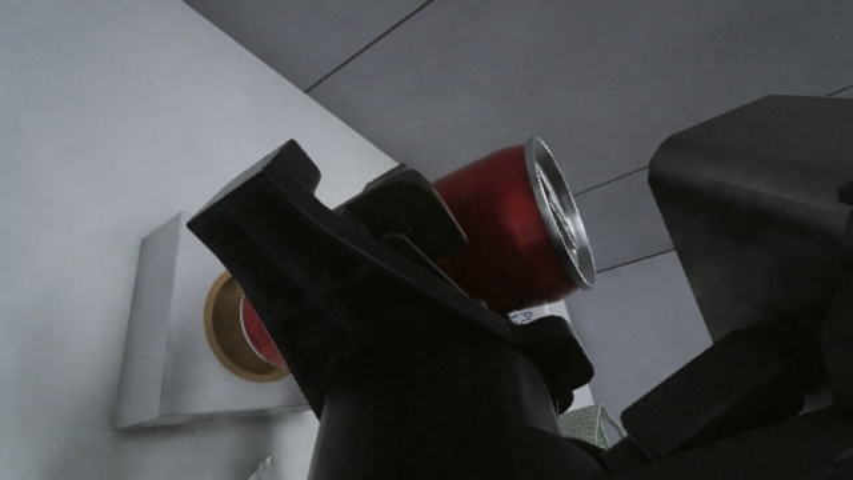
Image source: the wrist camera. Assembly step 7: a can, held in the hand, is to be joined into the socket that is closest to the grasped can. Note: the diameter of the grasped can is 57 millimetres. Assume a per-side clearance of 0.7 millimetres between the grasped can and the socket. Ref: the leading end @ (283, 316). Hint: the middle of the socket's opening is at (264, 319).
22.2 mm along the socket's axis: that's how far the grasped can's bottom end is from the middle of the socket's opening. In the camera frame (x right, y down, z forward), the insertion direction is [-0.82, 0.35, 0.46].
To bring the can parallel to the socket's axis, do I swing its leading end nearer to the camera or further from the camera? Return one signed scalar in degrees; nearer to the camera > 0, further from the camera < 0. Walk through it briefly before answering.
If it were straight, the can would be seen about 40° from end-on
It's seen about 40° from end-on
Its tail end leans 40 - 40 = 0°
=> 0

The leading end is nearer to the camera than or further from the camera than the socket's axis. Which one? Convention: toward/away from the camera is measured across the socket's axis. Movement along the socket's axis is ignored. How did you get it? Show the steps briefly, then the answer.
Leading end at (283, 316), socket at (264, 319)
Gap along the axis ≈ 22.2 mm
Pushed straight in, it lands at (256, 327)
Its miss has a component of 10.0 px nearer to the camera
Scale that way ≈ 1.61 px/mm
Offset = 10.0 / 1.61 = 6.2 mm
=> nearer
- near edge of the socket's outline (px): (215, 338)
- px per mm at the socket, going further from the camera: 1.6
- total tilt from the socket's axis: 1°
